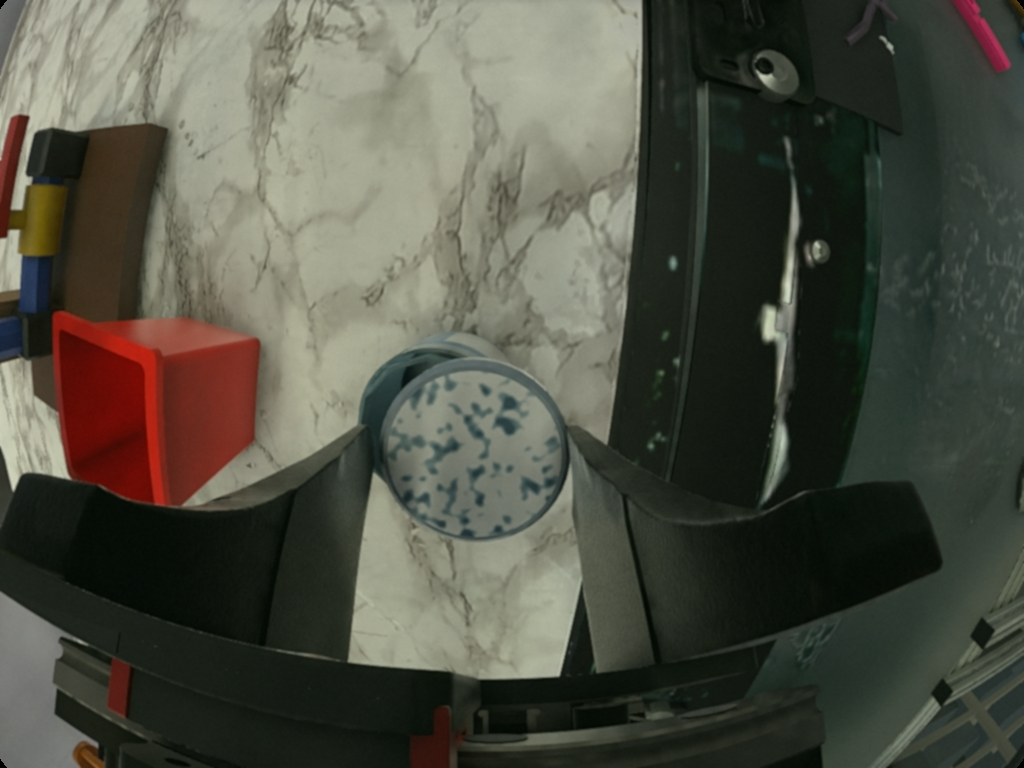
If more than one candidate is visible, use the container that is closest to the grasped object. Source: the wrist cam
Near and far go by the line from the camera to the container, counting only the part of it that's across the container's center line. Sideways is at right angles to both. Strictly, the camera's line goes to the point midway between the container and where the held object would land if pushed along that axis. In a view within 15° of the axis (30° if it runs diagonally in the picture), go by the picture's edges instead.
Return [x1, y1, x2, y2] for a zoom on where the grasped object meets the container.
[280, 220, 660, 600]
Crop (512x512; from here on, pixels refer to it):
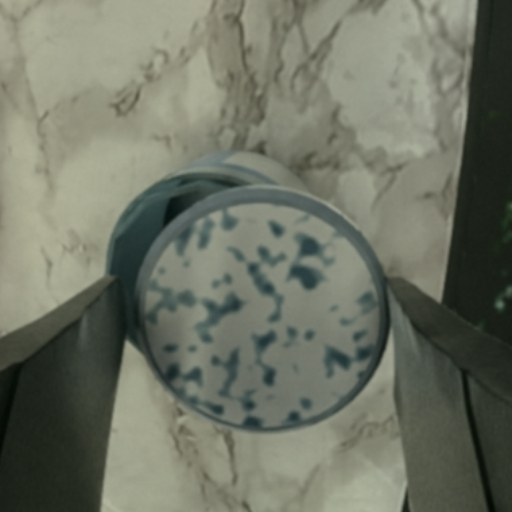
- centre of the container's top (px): (201, 290)
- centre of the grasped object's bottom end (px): (263, 308)
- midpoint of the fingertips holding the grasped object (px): (259, 270)
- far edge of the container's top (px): (161, 371)
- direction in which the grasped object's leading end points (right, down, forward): [-0.03, -0.14, 0.99]
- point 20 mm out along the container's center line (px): (181, 319)
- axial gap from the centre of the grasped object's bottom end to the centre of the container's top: 4.9 mm
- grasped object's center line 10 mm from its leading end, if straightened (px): (257, 324)
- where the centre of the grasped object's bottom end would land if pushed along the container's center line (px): (265, 302)

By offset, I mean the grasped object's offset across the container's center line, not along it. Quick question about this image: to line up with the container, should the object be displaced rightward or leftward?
It should be displaced leftward.

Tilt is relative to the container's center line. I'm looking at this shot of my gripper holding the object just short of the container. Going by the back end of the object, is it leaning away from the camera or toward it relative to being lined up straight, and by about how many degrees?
Toward the camera, 7°

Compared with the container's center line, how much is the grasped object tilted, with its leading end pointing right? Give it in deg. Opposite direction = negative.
-2
